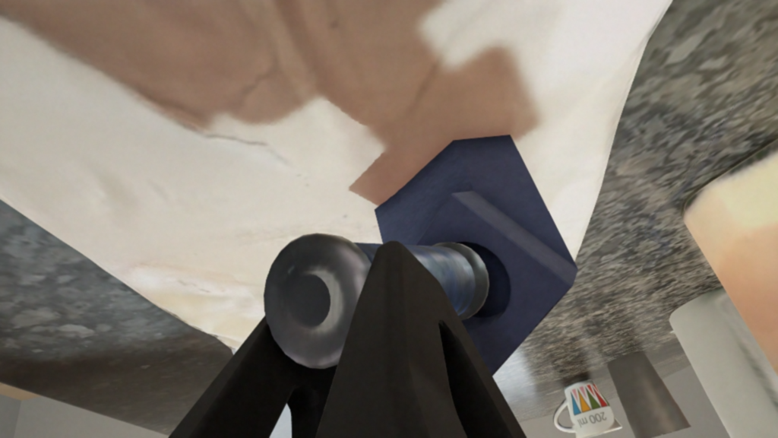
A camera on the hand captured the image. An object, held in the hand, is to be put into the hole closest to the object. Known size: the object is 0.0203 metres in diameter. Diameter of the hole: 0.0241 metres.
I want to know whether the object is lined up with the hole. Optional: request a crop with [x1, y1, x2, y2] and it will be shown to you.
[230, 88, 580, 438]
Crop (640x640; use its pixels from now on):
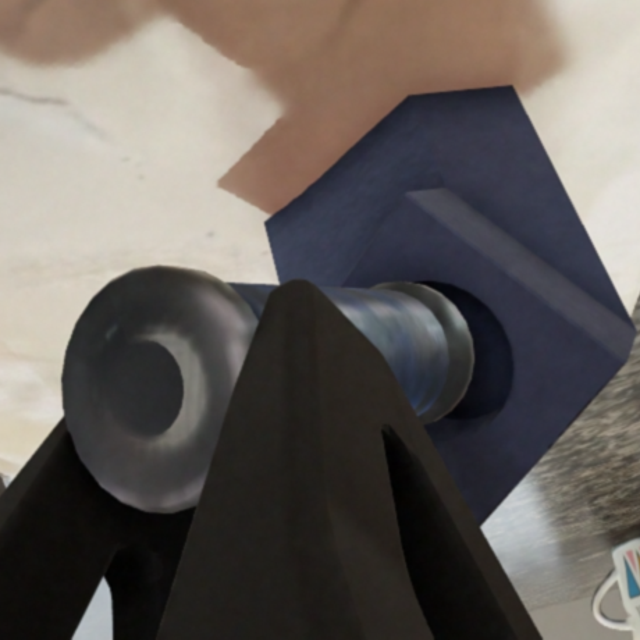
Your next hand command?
Swing the object's rear end 4 degrees right and 9 degrees down in the image, pivoting on its leading end. Shift the object 2.2 mm right and 2.0 mm down in the image. Then slide it straight in.
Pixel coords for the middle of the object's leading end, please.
(406, 353)
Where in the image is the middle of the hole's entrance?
(430, 361)
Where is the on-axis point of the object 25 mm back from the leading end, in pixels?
(328, 363)
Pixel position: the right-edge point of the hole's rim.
(514, 370)
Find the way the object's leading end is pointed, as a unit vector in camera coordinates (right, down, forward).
[0.49, 0.07, 0.87]
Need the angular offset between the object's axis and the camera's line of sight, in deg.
22
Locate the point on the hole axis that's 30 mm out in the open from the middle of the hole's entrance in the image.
(356, 418)
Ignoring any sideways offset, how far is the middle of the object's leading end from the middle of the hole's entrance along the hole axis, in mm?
4.8 mm
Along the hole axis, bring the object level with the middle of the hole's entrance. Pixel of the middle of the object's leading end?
(416, 346)
